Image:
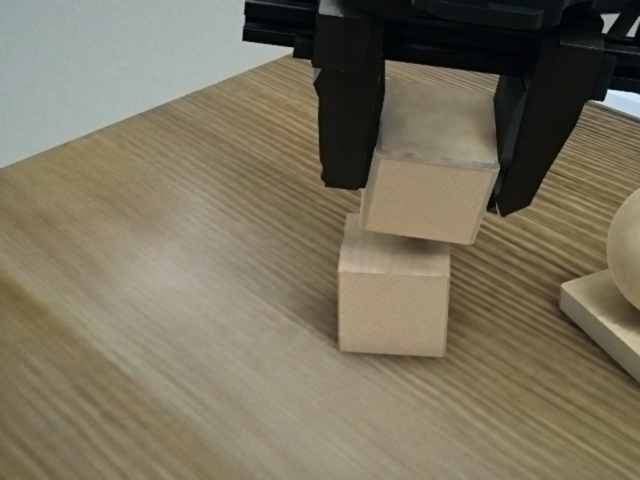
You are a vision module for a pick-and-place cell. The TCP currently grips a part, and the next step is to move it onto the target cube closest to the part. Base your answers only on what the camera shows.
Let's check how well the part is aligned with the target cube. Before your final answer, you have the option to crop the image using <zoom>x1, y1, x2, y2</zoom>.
<zoom>270, 40, 570, 340</zoom>
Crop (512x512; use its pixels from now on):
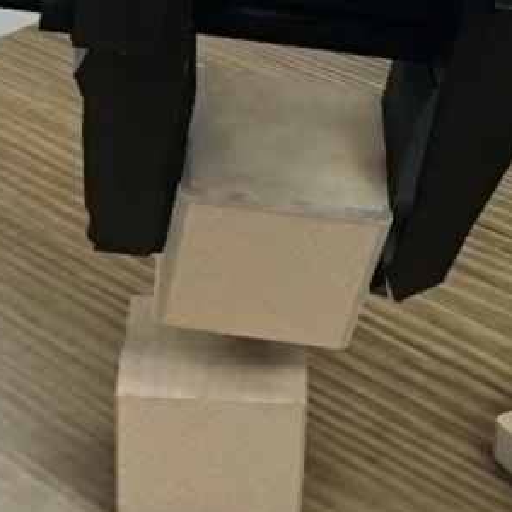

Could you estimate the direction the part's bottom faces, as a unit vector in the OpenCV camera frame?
[-0.10, 0.64, 0.76]

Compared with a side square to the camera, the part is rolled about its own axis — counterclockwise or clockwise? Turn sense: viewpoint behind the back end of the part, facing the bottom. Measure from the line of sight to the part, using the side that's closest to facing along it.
counterclockwise

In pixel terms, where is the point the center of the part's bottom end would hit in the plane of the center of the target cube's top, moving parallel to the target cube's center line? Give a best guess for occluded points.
x=248, y=325

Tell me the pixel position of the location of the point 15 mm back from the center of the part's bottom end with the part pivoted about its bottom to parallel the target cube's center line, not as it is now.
x=254, y=186

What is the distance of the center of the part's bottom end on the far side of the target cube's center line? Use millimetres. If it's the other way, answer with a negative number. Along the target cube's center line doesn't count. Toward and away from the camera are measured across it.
6.1

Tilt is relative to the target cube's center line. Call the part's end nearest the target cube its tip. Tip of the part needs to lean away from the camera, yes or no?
No

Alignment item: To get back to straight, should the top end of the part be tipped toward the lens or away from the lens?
The top end should be tipped 14° away from the lens.

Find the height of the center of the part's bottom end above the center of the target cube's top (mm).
11.5

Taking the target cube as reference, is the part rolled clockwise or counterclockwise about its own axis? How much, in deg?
1° counterclockwise

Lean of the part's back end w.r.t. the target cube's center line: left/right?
right

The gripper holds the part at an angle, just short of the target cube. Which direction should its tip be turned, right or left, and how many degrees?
Right, 8 degrees

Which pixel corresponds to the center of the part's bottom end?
x=250, y=267

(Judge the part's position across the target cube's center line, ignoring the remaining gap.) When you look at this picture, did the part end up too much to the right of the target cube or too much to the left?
right

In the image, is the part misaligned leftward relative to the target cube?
No

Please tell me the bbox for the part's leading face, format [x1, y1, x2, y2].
[147, 188, 347, 352]

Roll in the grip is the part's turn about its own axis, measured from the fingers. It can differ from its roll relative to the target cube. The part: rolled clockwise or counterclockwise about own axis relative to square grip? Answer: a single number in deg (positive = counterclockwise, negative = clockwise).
-1
